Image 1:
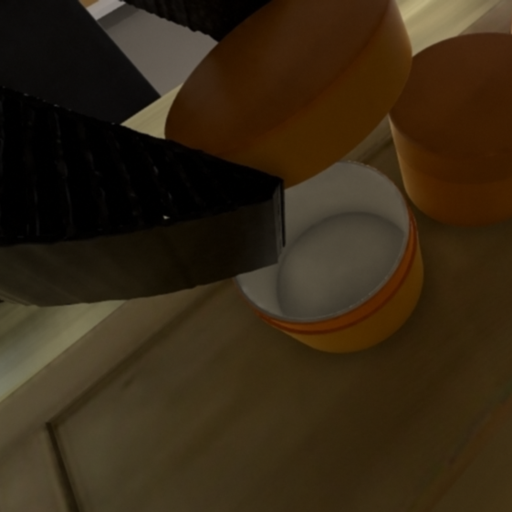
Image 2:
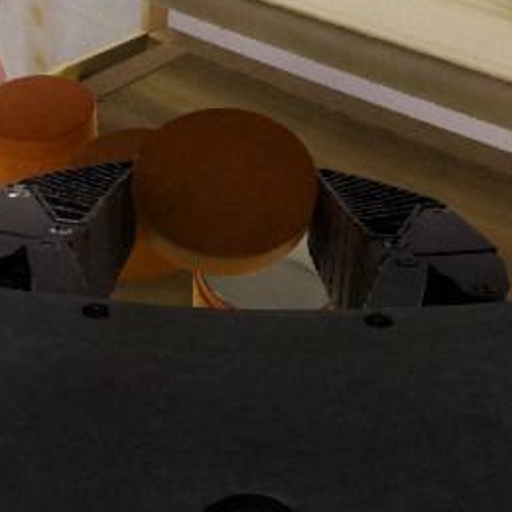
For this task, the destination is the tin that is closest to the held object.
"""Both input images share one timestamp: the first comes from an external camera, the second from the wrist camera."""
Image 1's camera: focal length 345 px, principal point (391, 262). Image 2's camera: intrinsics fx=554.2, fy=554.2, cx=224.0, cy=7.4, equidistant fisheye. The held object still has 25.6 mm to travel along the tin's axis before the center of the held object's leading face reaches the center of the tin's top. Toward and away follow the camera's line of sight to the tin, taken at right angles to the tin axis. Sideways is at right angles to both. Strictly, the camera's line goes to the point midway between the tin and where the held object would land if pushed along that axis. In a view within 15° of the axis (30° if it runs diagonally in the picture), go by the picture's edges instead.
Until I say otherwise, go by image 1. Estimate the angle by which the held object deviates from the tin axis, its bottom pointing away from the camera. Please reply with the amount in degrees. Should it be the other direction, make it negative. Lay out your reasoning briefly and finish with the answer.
If it were straight, the held object would be seen about 56° from end-on
It's seen about 65° from end-on
Its top leans 65 - 56 = 9° farther from the camera, so its bottom points closer to the camera
Answer: -9
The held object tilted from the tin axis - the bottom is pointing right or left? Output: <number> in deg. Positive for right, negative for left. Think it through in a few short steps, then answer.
Bottom at (300, 100)
10 mm back along its center line: (270, 57)
If it were straight, that would be at (280, 56)
The difference has a component of 9.6 px left
At about 5.16 px/mm, that's 9.6 / 5.16 = 1.9 mm
Its top leans asin(1.9 / 10) = 11° that way, so its bottom points right
Answer: 11
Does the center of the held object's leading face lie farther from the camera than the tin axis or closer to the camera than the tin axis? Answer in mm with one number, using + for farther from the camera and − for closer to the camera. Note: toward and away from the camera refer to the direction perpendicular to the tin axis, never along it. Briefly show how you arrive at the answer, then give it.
Image 1: bottom at (300, 100), tin at (316, 231)
Image 2: bottom at (224, 197), tin at (275, 257)
Let g be the gap along the axis, d the offset away from image 1's camera, and s the offset to the right in image 1
s ≈ 11.5 mm
In image 1 it looks 25.5 mm out along the axis: 0.61 g + 0.79 d - 0.08 s = 25.5
In image 2 it looks 15.0 mm out along the axis: 0.67 g - 0.56 d + 0.48 s = 15.0
Solving: g = 25.6 mm, d = 13.7 mm
Answer: 13.7
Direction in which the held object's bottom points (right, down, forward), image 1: [0.39, 0.46, 0.79]
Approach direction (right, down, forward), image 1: [0.15, 0.44, 0.89]
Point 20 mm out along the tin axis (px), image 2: (283, 213)
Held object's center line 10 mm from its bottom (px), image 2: (225, 177)
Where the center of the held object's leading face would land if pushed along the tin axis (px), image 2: (219, 254)
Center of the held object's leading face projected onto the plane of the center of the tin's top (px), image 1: (335, 177)
